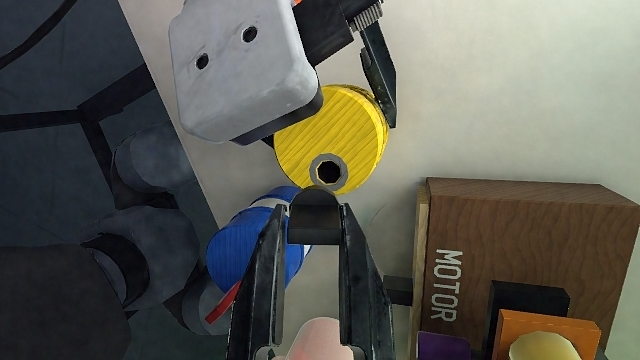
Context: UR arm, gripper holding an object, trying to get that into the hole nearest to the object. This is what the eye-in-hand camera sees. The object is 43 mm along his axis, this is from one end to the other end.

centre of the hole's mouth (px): [328, 172]
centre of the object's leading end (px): [316, 193]
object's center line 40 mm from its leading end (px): [314, 233]
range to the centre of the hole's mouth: 17.8 cm
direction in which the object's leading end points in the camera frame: [0.01, -0.33, 0.94]
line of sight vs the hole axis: 20°
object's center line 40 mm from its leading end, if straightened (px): [288, 226]
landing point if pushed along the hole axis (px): [327, 179]
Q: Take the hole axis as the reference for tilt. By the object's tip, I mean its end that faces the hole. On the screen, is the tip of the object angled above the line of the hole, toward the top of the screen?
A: Yes
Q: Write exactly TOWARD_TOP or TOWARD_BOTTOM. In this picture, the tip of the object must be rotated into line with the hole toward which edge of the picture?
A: TOWARD_BOTTOM
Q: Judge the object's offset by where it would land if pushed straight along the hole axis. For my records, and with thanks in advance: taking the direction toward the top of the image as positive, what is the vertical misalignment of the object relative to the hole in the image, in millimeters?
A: -4.1 mm
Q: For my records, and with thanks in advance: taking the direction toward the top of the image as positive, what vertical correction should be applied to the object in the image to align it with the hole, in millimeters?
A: +4.1 mm
